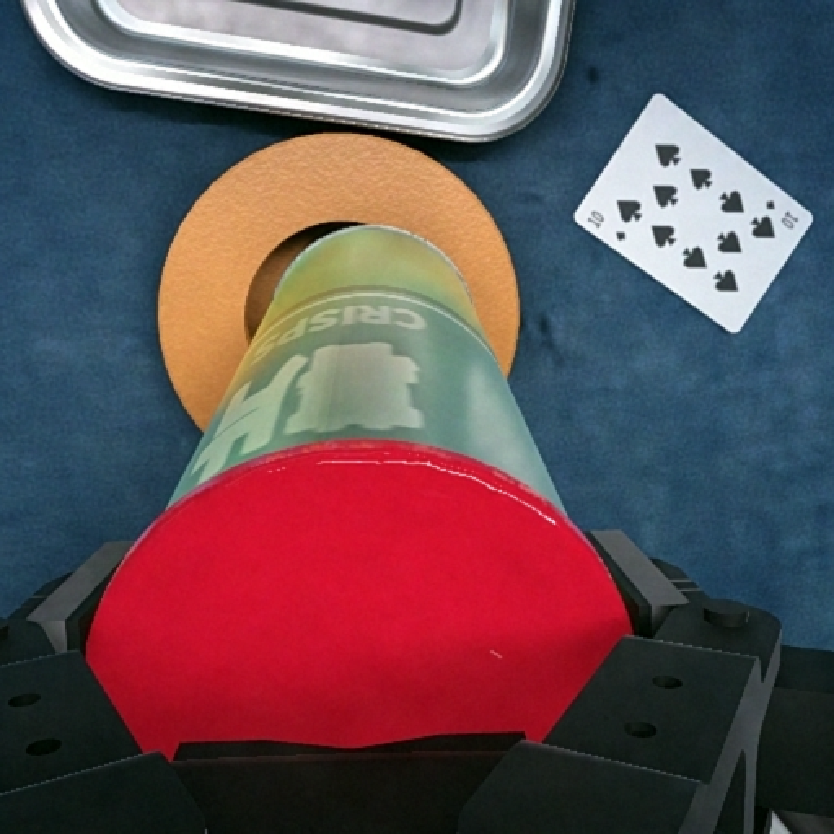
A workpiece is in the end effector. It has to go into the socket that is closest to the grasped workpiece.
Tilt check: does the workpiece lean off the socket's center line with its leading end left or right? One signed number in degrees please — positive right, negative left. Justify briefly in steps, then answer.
Leading end at (372, 329)
50 mm back along its center line: (371, 372)
If it were straight, that would be at (391, 352)
The difference has a component of 19.2 px left
At about 3.54 px/mm, that's 19.2 / 3.54 = 5.4 mm
Its back end leans asin(5.4 / 50) = 6° that way, so its leading end points right
Answer: 6
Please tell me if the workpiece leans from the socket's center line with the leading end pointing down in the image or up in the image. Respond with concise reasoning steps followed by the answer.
Leading end at (372, 329)
50 mm back along its center line: (371, 372)
If it were straight, that would be at (391, 352)
The difference has a component of 20.3 px down in the image
At about 3.52 px/mm, that's 20.3 / 3.52 = 5.8 mm
Its back end leans asin(5.8 / 50) = 7° that way, so its leading end points up in the image
Answer: up
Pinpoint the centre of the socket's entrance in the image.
(344, 321)
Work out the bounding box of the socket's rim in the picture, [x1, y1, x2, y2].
[244, 220, 440, 417]
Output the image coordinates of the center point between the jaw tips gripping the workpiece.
(368, 595)
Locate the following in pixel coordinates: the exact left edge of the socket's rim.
(244, 323)
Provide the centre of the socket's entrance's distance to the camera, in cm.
32.6 cm
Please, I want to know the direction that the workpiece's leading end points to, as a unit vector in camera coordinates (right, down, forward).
[-0.04, -0.33, 0.94]
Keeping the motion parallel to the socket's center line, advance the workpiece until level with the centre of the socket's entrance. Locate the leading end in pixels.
(366, 321)
